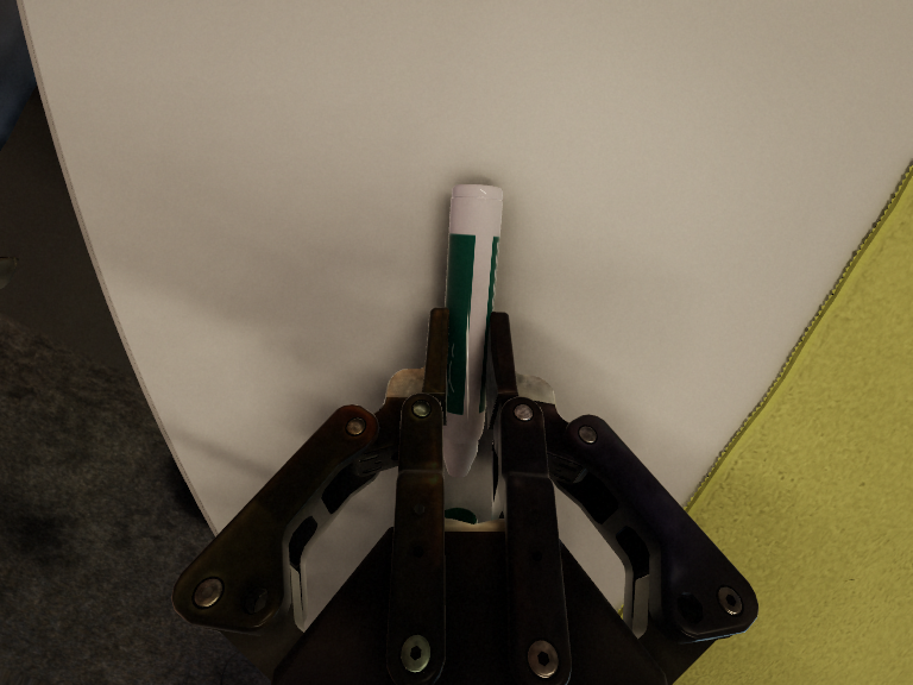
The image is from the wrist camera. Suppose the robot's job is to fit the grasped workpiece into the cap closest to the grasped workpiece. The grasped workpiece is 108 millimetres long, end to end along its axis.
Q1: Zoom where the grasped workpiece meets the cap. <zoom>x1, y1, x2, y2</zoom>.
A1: <zoom>350, 360, 570, 580</zoom>
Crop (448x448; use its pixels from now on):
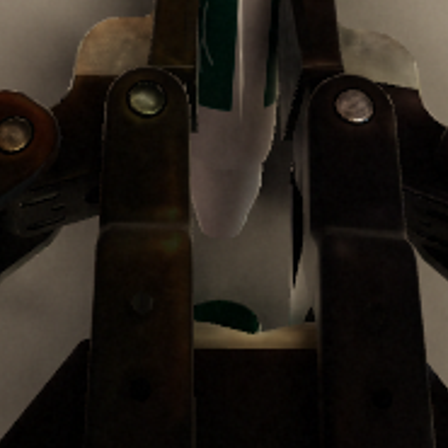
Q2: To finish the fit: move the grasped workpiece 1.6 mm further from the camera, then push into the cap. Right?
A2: Not yet. That move goes the wrong way. Swing the grasped workpiece's tail end 3° to the left, pivoting on its leading end. Shift the grasped workpiece 1.6 mm nearer to the camera. Then guide it straight in.
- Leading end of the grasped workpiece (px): (220, 227)
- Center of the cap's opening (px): (219, 323)
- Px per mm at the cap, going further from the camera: 3.1
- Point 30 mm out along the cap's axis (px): (220, 186)
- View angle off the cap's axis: 55°
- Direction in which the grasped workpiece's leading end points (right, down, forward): [-0.06, 0.97, 0.24]
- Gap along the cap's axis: 20.2 mm
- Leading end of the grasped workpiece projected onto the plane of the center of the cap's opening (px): (220, 318)
